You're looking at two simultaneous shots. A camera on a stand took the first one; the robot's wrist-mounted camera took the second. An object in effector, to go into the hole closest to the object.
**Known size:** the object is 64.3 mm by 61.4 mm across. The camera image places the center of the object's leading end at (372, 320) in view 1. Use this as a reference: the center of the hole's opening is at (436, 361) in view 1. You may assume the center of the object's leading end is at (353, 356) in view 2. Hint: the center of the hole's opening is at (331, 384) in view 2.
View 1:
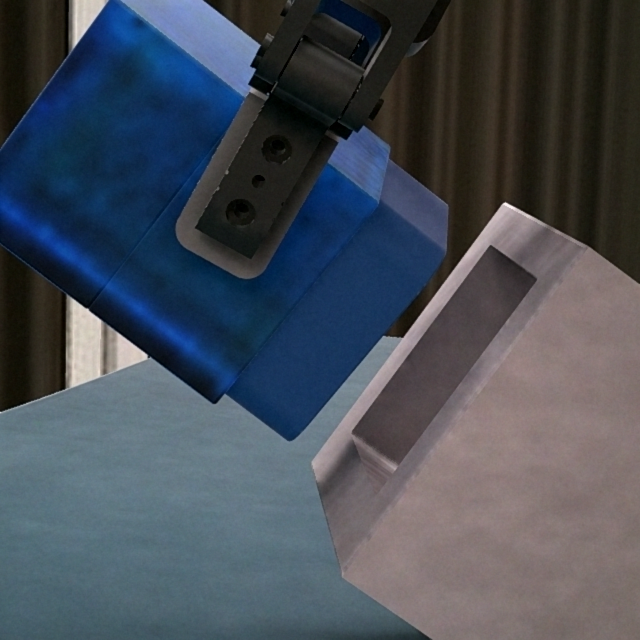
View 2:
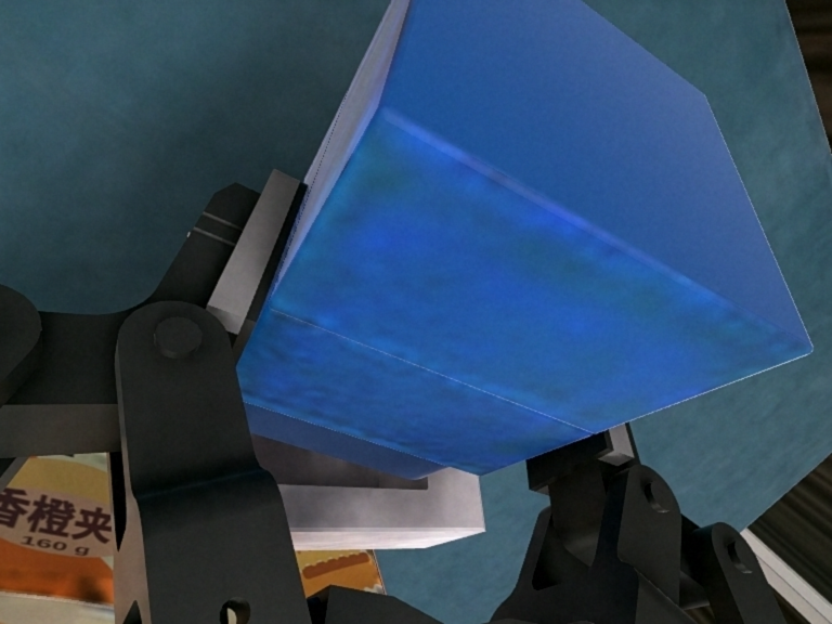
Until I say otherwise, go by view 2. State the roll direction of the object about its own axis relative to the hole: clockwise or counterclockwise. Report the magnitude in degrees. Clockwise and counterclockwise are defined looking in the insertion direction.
clockwise, 11°
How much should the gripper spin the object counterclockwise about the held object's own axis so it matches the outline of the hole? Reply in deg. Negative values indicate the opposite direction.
11
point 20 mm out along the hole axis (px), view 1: (371, 314)
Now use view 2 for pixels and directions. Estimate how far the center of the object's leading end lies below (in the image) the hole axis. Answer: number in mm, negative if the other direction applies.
-1
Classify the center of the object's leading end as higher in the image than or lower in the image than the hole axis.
higher
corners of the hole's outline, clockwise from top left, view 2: (237, 283), (415, 320), (428, 490), (205, 481)
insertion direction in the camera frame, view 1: [0.80, 0.57, 0.15]
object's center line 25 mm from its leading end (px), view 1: (291, 258)
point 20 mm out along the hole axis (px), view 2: (354, 358)
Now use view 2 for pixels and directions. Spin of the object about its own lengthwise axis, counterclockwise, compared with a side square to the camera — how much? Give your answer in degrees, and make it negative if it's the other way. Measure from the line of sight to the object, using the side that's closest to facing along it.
28
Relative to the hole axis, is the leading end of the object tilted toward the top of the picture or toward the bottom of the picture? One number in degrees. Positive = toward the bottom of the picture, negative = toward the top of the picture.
-1
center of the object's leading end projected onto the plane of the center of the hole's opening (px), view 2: (332, 382)
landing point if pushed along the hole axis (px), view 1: (434, 364)
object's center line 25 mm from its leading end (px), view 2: (392, 317)
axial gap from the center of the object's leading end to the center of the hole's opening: 19 mm
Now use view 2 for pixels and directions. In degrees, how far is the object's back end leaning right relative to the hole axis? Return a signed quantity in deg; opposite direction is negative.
2
